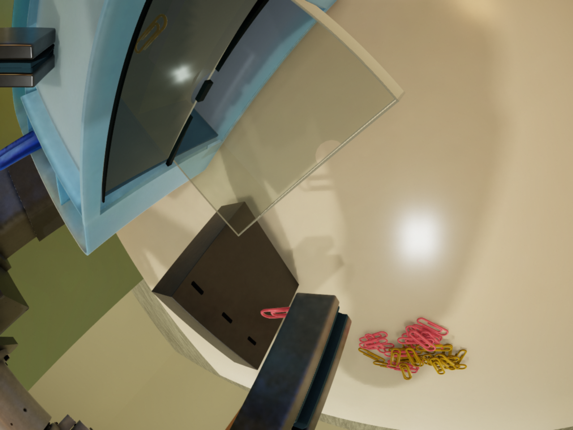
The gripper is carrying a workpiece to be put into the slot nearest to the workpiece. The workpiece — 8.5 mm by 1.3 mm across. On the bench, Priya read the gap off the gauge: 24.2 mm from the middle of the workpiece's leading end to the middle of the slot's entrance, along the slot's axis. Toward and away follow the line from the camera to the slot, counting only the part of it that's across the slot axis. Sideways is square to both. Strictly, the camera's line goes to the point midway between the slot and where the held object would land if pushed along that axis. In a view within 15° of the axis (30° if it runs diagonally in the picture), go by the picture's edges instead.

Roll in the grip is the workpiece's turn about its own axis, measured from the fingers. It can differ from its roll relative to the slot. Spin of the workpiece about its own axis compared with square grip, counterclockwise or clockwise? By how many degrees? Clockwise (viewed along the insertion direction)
1° counterclockwise

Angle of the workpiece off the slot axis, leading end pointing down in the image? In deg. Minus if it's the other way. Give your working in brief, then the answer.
Leading end at (261, 314)
10 mm back along its center line: (278, 313)
If it were straight, that would be at (276, 316)
The difference has a component of 3.8 px up in the image
At about 1.98 px/mm, that's 3.8 / 1.98 = 1.9 mm
Its rear end leans asin(1.9 / 10) = 11° that way, so its leading end points down in the image
Answer: 11

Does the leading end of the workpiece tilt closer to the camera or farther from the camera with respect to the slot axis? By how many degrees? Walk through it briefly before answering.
Leading end at (261, 314)
10 mm back along its center line: (278, 313)
If it were straight, that would be at (276, 316)
The difference has a component of 1.0 px farther from the camera
At about 1.21 px/mm, that's 1.0 / 1.21 = 0.8 mm
Its rear end leans asin(0.8 / 10) = 5° that way, so its leading end points closer to the camera
Answer: 5° closer

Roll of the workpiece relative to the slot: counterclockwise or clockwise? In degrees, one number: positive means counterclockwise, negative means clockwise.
4

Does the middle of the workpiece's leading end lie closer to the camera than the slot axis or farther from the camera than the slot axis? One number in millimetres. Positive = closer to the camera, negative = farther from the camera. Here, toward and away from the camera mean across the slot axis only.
-0.7
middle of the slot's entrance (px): (227, 317)
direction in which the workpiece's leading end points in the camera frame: [-0.87, 0.24, 0.42]
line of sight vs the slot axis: 43°
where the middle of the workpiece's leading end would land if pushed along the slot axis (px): (229, 308)
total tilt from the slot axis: 12°
